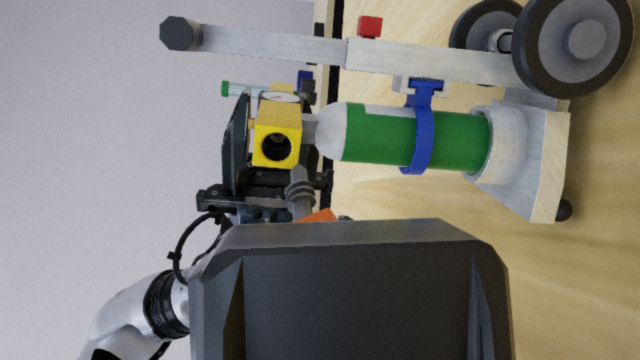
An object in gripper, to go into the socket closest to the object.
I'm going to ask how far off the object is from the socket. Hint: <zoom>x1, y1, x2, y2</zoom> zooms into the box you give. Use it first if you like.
<zoom>250, 100, 370, 220</zoom>
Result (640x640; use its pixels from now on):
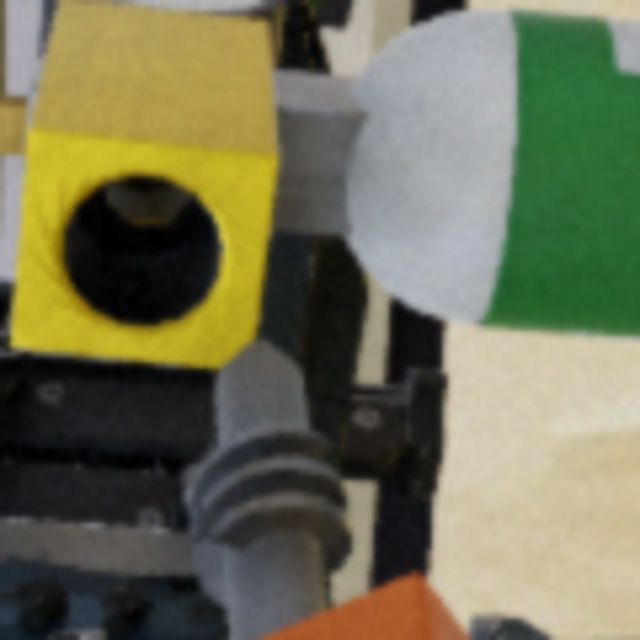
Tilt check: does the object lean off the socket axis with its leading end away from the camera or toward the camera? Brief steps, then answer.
Leading end at (257, 350)
30 mm back along its center line: (276, 610)
If it were straight, that would be at (269, 519)
The difference has a component of 98.1 px away from the camera
At about 12.47 px/mm, that's 98.1 / 12.47 = 7.9 mm
Its rear end leans asin(7.9 / 30) = 15° that way, so its leading end points toward the camera
=> toward
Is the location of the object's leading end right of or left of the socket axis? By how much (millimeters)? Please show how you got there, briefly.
Leading end at (257, 350), socket at (141, 253)
Gap along the axis ≈ 2.9 mm
Pushed straight in, it lands at (256, 336)
Its miss has a component of 113.6 px right
Scale that way ≈ 12.29 px/mm
Offset = 113.6 / 12.29 = 9.2 mm
=> right, 9.2 mm
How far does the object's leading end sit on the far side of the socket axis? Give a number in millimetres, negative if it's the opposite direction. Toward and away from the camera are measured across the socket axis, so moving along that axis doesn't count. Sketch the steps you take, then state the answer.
Leading end at (257, 350), socket at (141, 253)
Gap along the axis ≈ 2.9 mm
Pushed straight in, it lands at (256, 336)
Its miss has a component of 84.3 px away from the camera
Scale that way ≈ 11.4 px/mm
Offset = 84.3 / 11.4 = 7.4 mm
=> 7.4
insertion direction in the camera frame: [-0.07, -0.42, 0.90]
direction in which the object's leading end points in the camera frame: [-0.08, -0.64, 0.76]
